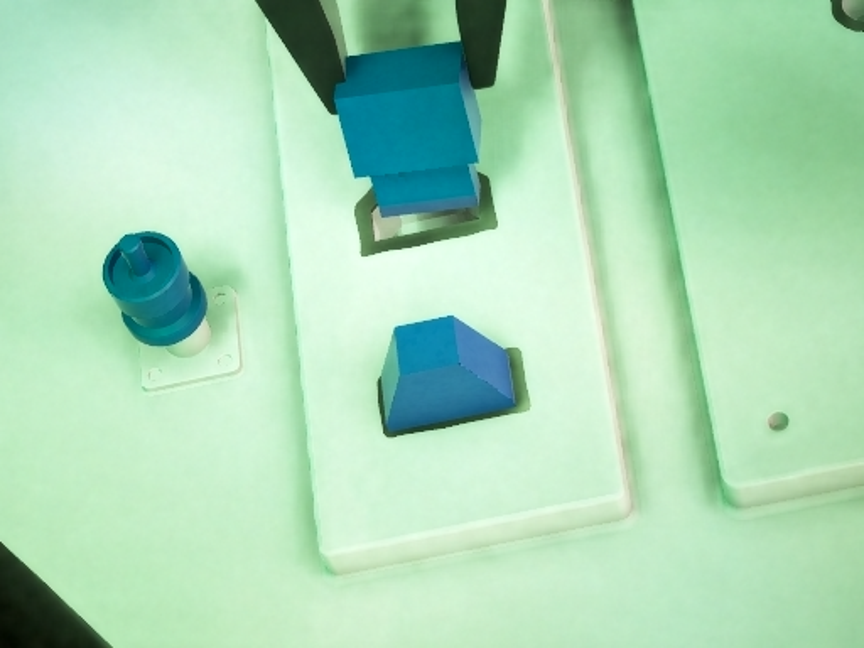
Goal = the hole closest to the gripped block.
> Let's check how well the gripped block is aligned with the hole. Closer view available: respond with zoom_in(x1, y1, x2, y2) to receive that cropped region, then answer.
zoom_in(310, 20, 580, 290)
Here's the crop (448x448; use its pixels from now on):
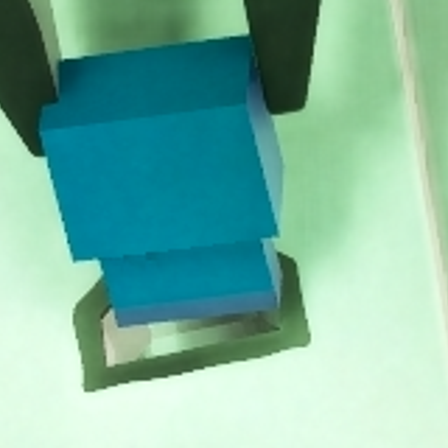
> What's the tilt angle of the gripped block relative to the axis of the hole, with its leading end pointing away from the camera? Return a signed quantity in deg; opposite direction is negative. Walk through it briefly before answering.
Leading end at x=200, y=295
20 mm back along its center line: x=159, y=134
If it were straight, that would be at x=159, y=186
The difference has a component of 55.2 px further from the camera
At about 8.15 px/mm, that's 55.2 / 8.15 = 6.8 mm
Its tail end leans asin(6.8 / 20) = 20° that way, so its leading end points nearer to the camera
=> -20
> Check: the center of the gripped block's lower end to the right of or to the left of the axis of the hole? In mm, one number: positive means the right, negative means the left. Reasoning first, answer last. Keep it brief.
Leading end at x=200, y=295, hole at x=188, y=308
Gap along the axis ≈ 2.4 mm
Pushed straight in, it lands at x=205, y=307
Its miss has a component of 15.9 px to the right
Scale that way ≈ 9.78 px/mm
Offset = 15.9 / 9.78 = 1.6 mm
=> 1.6
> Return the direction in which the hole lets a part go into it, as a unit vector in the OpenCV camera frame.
[0.20, 0.50, 0.84]
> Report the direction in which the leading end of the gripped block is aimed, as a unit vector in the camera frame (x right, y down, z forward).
[0.20, 0.77, 0.61]
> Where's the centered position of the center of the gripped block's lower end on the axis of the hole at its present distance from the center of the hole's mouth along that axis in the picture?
x=183, y=295
